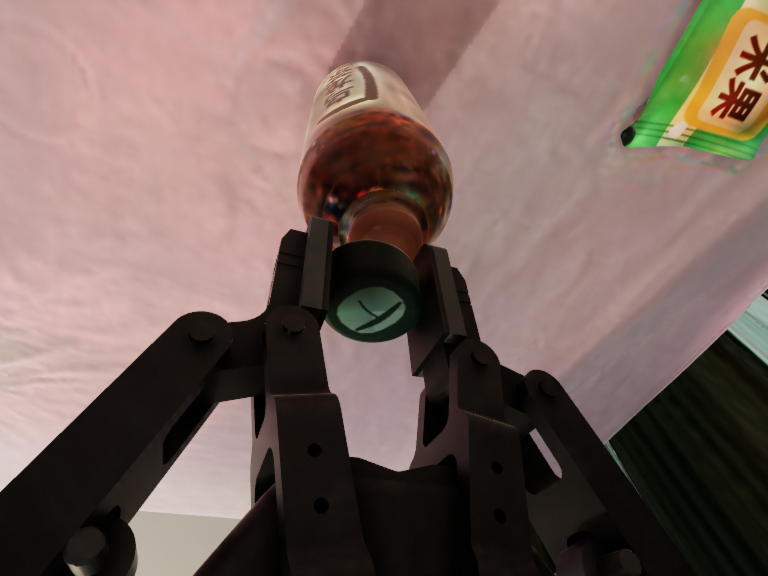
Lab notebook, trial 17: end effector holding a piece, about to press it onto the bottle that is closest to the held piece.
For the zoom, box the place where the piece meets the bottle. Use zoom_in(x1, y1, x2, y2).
zoom_in(240, 210, 440, 410)
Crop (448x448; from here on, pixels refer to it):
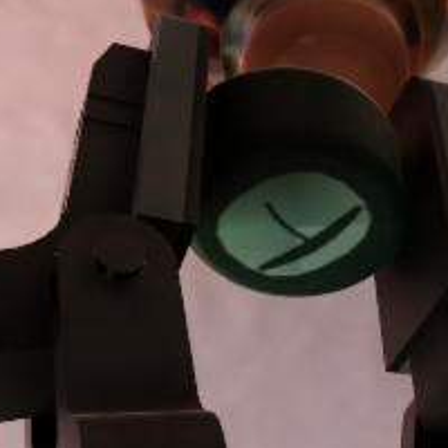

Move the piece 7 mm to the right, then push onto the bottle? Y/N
No. Swing the piece's back end 3 degrees to the right and 7 degrees nearer to the camera, pivoting on its leading end. Then make that move, and slide it straight on.
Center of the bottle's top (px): [330, 96]
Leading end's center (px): [288, 146]
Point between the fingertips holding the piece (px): [293, 126]
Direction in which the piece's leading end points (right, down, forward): [-0.06, -0.68, 0.73]
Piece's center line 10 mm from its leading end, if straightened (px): [294, 188]
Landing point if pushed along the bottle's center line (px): [282, 102]
